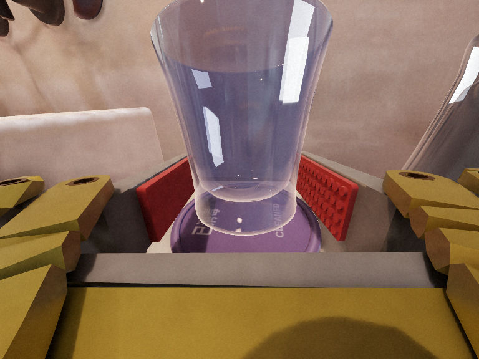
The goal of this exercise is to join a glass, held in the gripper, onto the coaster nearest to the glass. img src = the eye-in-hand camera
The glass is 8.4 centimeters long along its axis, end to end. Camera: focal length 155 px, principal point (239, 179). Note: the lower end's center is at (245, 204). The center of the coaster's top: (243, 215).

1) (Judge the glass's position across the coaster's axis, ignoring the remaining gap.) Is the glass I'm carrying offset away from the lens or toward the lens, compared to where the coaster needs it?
It's offset away from the lens.

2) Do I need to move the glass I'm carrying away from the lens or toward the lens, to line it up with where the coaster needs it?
I need to move it toward the lens.

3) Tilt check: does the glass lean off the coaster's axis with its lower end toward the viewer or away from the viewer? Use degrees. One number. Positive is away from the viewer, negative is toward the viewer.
-6

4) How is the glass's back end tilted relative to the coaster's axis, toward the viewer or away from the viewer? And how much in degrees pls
Away, 6°

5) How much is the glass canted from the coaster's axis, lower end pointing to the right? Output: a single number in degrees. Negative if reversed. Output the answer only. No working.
-1

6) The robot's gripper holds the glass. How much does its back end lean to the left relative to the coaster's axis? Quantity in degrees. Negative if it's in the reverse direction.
-1

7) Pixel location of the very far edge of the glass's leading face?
(243, 186)

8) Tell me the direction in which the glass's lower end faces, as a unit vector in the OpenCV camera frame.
[0.04, 0.93, 0.35]

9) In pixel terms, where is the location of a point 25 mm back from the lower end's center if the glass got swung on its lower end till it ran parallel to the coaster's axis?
(243, 170)

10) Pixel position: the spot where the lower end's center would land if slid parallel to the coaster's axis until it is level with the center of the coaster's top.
(245, 209)

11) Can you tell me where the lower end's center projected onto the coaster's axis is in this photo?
(243, 210)
